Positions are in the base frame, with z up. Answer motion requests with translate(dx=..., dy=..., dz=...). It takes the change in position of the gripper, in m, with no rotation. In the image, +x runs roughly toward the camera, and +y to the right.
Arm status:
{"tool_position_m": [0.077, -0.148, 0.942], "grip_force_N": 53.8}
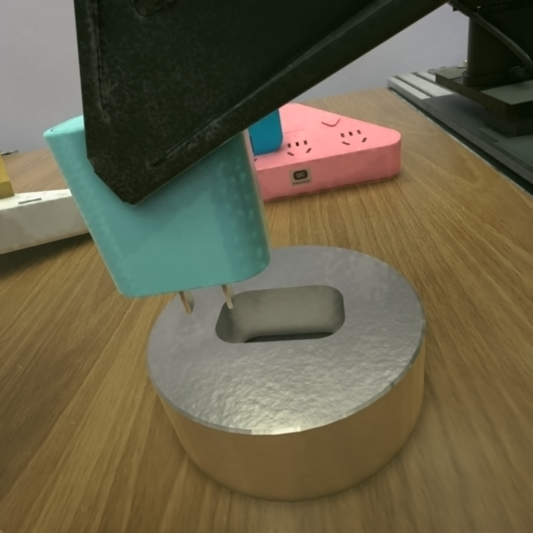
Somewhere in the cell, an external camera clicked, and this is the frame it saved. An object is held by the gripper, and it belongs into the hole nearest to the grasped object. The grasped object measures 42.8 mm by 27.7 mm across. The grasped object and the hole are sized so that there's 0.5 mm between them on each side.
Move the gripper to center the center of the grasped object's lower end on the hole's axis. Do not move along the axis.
translate(dx=-0.010, dy=0.019, dz=0.000)
